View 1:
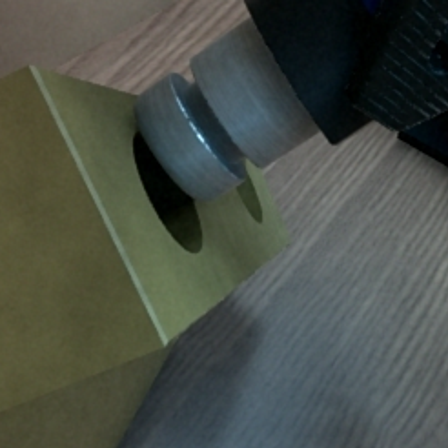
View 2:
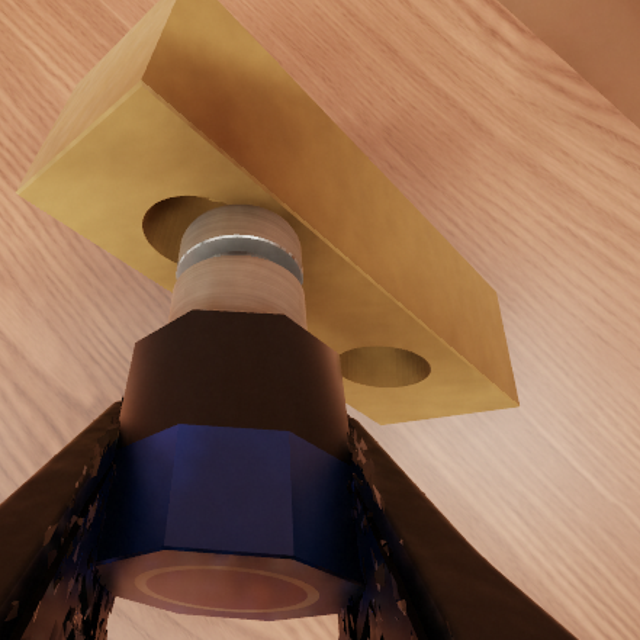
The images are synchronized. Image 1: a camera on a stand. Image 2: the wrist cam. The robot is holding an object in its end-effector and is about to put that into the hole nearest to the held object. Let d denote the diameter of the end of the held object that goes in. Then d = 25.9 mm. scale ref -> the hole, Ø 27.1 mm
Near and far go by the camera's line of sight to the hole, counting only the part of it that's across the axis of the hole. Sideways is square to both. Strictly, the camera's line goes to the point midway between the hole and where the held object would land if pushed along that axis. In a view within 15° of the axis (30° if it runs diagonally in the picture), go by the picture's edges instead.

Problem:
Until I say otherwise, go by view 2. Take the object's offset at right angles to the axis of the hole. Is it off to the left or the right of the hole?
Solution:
right
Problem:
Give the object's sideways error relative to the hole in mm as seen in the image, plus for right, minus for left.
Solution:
+9.1 mm
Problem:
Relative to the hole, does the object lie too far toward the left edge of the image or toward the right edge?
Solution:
It lies too far toward the right edge.
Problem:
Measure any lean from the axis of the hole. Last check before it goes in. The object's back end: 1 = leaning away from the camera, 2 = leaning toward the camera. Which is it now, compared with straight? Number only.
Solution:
2
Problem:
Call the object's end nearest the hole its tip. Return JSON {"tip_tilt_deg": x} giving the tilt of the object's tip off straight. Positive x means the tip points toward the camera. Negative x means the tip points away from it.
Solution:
{"tip_tilt_deg": -8}
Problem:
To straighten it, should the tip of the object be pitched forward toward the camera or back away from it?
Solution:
The tip should be pitched forward toward the camera.
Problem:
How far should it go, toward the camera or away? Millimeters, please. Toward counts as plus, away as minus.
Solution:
-3.0 mm
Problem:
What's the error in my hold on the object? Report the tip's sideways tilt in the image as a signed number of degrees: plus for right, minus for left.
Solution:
-5°
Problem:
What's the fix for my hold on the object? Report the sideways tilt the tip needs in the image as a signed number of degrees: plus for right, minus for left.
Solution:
5°
